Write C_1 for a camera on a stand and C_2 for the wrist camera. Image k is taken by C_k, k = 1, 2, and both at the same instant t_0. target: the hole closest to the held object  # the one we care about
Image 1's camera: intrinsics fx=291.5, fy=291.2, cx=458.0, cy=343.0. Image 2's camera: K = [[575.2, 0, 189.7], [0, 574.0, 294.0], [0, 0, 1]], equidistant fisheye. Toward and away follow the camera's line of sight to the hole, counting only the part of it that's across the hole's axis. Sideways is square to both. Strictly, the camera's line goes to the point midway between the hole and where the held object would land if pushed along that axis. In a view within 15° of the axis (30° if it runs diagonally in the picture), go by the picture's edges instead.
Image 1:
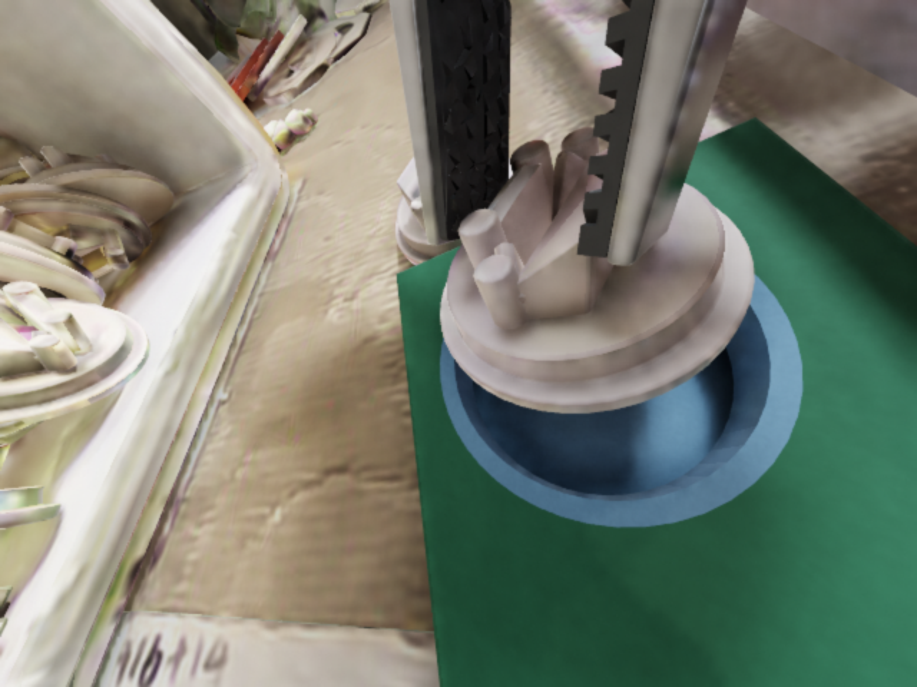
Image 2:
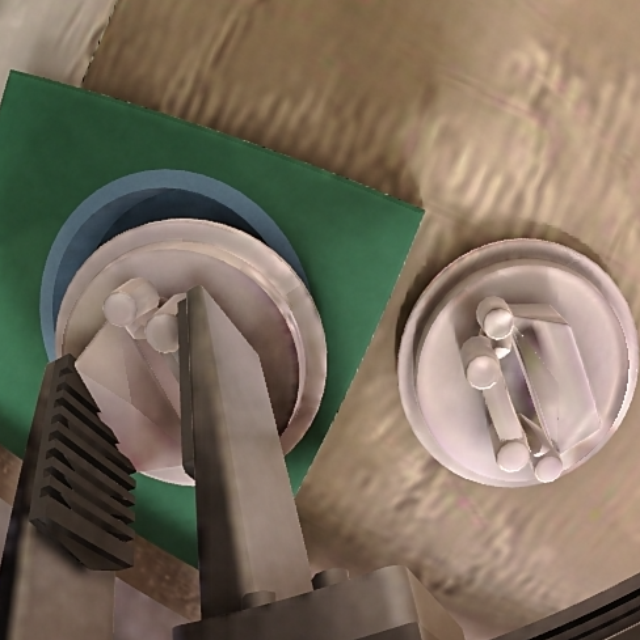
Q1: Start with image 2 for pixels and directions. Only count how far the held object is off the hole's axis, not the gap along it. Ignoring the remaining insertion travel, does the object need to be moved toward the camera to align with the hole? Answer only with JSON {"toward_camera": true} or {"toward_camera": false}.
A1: {"toward_camera": false}
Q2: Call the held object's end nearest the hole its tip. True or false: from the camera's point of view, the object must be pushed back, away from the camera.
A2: True
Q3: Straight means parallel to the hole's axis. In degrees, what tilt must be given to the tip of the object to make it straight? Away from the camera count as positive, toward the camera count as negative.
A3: -8°
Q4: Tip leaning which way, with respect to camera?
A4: Away from the camera.
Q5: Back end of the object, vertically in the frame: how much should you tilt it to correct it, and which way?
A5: 7°, up
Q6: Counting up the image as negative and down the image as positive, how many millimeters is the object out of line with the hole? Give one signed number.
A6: +10 mm
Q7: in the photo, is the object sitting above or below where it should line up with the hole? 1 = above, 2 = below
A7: 2
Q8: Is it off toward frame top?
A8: No
